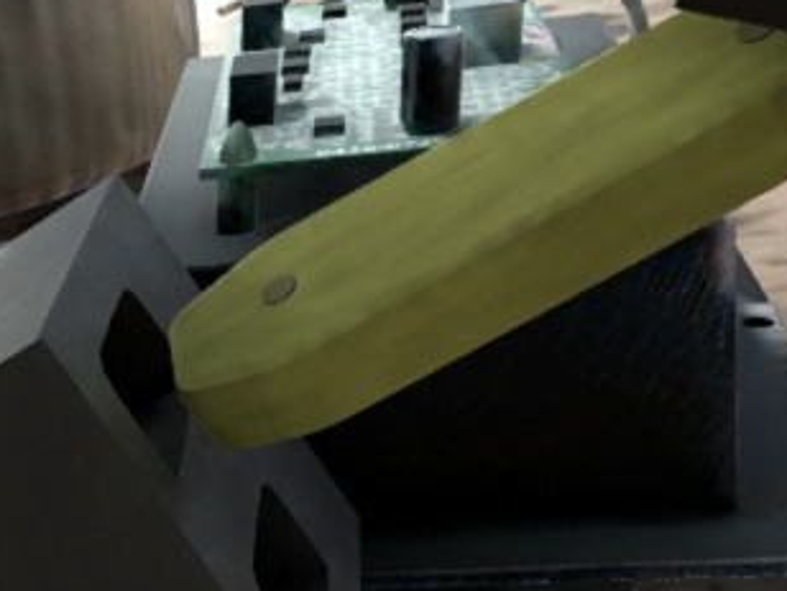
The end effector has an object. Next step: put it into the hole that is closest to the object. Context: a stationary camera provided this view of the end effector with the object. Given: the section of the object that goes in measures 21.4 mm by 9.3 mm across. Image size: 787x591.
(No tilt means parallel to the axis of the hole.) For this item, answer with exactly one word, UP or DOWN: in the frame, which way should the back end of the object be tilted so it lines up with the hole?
UP
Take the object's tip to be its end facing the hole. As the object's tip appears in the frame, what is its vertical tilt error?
Tip tilted up
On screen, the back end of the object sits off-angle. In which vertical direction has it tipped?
Down
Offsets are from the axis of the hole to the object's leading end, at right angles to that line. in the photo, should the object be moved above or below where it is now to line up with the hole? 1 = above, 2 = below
1
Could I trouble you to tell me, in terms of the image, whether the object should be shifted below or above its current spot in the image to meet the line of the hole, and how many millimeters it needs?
Above, 3 mm
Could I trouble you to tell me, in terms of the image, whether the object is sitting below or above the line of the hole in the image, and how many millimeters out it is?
Below, 3 mm
